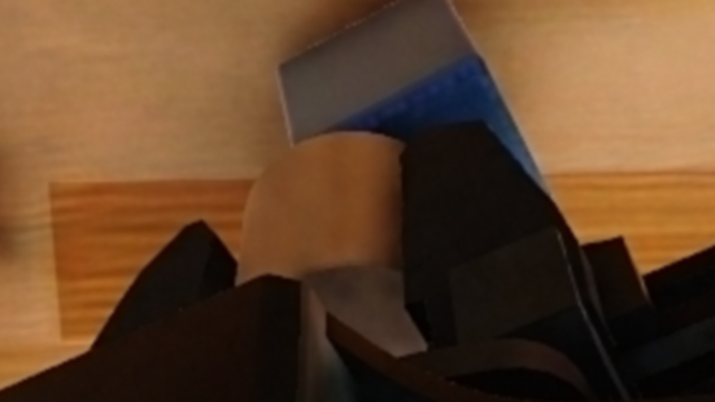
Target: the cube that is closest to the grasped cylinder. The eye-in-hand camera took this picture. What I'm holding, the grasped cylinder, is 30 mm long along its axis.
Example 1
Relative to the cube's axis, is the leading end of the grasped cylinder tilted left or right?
right

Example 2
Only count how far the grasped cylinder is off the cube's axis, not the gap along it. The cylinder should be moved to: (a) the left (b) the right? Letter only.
b

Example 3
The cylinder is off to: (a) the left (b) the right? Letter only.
a
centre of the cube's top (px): [433, 191]
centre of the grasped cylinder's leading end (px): [352, 222]
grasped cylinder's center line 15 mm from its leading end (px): [353, 288]
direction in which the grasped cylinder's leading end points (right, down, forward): [-0.08, -0.50, 0.86]
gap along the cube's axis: 2.4 mm
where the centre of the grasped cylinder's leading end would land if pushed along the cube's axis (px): [349, 213]
